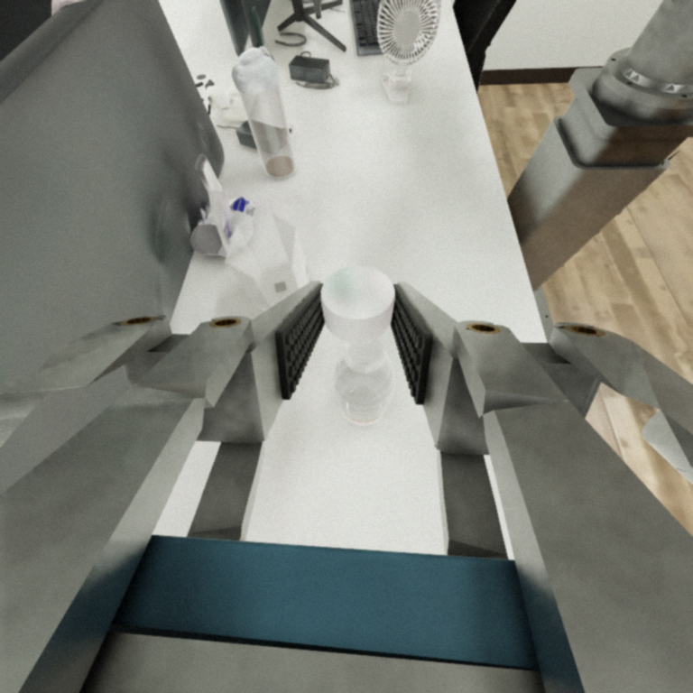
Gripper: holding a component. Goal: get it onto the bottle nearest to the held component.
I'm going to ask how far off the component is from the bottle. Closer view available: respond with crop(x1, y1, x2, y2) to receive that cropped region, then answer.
crop(290, 260, 420, 390)
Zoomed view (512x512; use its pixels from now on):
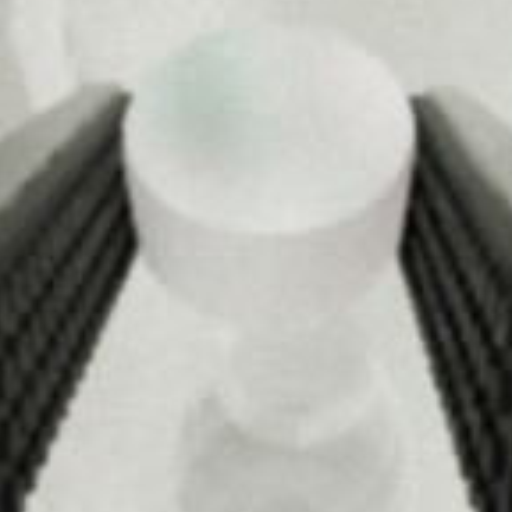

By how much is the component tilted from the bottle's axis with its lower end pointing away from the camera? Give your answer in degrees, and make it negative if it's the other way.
-10

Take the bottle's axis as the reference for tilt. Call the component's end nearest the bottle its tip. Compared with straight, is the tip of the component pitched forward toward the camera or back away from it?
The tip is pitched forward toward the camera.
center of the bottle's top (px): (296, 338)
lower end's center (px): (267, 225)
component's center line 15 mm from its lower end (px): (268, 142)
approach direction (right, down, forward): [0.04, 0.39, 0.92]
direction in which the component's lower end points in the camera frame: [0.03, 0.54, 0.84]
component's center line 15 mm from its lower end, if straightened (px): (267, 161)
